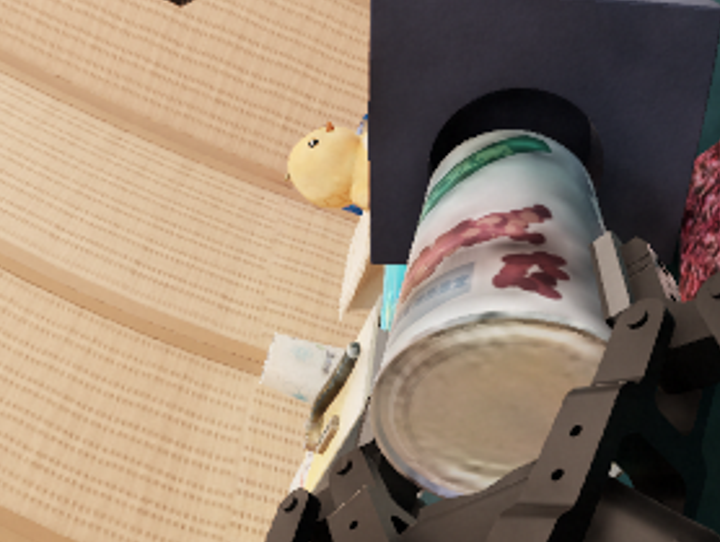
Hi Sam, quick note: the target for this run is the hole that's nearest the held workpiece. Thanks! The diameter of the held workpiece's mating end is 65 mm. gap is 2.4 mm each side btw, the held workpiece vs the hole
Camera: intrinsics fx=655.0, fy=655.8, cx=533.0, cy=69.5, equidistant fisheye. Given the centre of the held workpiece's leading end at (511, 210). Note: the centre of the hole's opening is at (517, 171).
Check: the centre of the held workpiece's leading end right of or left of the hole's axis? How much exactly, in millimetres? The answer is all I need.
5.6 mm left

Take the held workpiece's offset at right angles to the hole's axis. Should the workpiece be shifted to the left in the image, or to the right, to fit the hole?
It should be shifted to the right.

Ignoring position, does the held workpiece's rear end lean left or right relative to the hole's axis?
Left

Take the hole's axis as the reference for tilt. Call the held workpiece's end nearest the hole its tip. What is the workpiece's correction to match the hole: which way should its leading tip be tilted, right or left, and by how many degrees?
Left, 5 degrees

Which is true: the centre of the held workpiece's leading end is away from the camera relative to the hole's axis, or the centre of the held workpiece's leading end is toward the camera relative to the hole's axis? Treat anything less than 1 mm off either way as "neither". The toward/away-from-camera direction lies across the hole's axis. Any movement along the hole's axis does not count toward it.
Away

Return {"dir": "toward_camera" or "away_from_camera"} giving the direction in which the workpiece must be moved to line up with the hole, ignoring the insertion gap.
{"dir": "toward_camera"}

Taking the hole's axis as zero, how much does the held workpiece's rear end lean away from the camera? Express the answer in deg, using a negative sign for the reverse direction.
-6
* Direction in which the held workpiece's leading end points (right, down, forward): [-0.03, -0.25, 0.97]
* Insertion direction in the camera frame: [-0.14, -0.33, 0.93]
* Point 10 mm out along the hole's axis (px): (520, 183)
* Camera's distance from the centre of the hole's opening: 25.7 cm
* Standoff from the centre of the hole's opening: 12.9 mm
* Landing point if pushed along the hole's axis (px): (507, 193)
